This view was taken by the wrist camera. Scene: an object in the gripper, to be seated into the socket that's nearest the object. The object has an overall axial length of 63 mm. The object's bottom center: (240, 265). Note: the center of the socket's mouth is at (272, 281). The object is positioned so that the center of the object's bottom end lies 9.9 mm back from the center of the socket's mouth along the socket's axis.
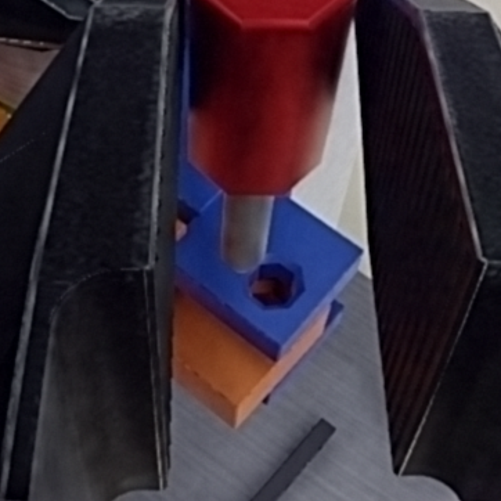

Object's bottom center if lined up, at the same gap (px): (277, 253)
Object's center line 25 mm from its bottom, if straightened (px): (249, 176)
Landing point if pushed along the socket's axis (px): (238, 292)
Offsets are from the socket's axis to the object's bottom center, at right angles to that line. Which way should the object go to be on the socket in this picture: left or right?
right
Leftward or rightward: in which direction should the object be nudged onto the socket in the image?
Rightward
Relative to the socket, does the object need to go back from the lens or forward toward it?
Back from the lens, 3 mm.
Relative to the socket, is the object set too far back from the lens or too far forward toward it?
Too far forward toward the lens, 3 mm.
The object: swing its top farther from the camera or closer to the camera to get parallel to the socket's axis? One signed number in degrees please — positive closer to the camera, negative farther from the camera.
-1
